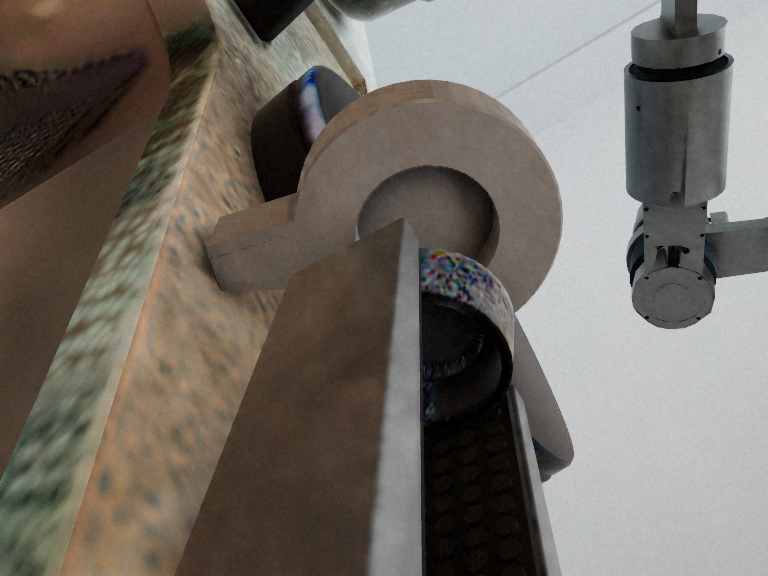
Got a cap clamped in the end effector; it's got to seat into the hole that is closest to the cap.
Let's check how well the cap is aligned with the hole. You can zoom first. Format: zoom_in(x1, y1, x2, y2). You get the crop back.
zoom_in(200, 110, 540, 450)
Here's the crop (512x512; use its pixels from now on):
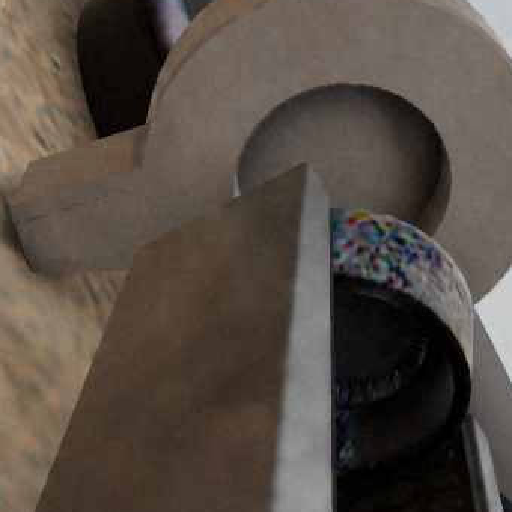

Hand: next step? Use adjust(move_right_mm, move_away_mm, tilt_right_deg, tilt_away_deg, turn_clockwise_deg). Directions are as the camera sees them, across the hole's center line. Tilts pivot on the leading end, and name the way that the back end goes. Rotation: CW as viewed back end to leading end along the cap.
adjust(1.8, -1.5, 11, -5, 0)

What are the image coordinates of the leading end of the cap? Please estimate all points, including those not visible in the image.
(346, 308)

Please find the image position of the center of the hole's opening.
(342, 188)

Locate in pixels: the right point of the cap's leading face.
(474, 303)

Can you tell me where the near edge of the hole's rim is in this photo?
(326, 84)

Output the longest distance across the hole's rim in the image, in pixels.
218 px

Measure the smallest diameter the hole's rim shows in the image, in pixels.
198 px

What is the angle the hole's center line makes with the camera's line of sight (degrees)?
26 degrees

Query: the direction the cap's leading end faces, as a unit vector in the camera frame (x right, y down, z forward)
[0.15, -0.58, 0.80]

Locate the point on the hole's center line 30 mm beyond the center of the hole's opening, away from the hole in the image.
(361, 300)

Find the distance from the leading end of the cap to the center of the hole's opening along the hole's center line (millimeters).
29.0 mm

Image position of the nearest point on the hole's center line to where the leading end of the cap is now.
(360, 296)

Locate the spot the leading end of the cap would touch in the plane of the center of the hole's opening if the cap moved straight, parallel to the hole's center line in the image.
(331, 199)

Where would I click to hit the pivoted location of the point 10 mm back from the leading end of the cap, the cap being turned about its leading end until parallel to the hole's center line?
(353, 357)

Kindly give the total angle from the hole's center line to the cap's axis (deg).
12 degrees
